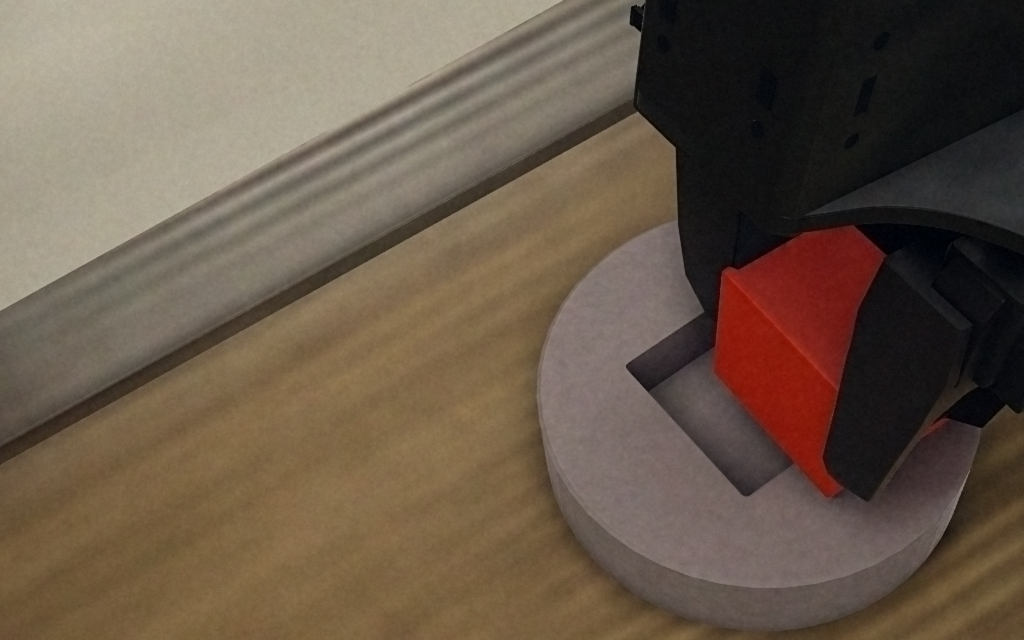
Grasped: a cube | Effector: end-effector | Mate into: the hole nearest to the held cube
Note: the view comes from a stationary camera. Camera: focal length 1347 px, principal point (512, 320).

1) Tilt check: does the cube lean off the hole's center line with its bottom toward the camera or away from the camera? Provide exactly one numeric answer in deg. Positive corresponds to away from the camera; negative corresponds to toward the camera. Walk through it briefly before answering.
If it were straight, the cube would be seen about 31° from end-on
It's seen about 33° from end-on
Its top leans 33 - 31 = 2° away from the camera, so its bottom points toward the camera
Answer: -2

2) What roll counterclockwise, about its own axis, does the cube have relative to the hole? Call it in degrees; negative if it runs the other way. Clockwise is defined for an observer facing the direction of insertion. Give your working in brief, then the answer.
Across its bottom, its midline runs from (779, 330) to (898, 454)
Matched to the hole, that would run from (776, 332) to (900, 453)
So it's rolled about 2° clockwise
Answer: -2

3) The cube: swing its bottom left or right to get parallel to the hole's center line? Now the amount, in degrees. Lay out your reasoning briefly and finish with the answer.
Bottom at (836, 390)
20 mm back along its center line: (853, 319)
If it were straight, that would be at (849, 323)
The difference has a component of 3.1 px right
At about 6.81 px/mm, that's 3.1 / 6.81 = 0.5 mm
Its top leans asin(0.5 / 20) = 1° that way, so its bottom points left
Answer: Right, 1°

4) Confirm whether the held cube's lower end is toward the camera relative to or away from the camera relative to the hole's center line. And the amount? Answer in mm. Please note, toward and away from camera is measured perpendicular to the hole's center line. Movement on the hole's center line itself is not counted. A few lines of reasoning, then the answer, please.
Bottom at (836, 390), hole at (755, 379)
Gap along the axis ≈ 0.7 mm
Pushed straight in, it lands at (836, 392)
Its miss has a component of 1.7 px toward the camera
Scale that way ≈ 5.2 px/mm
Offset = 1.7 / 5.2 = 0.3 mm
Answer: Toward, 0.3 mm
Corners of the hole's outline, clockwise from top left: (623, 365), (763, 271), (891, 393), (745, 498)
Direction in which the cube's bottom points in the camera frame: [0.07, 0.58, 0.81]
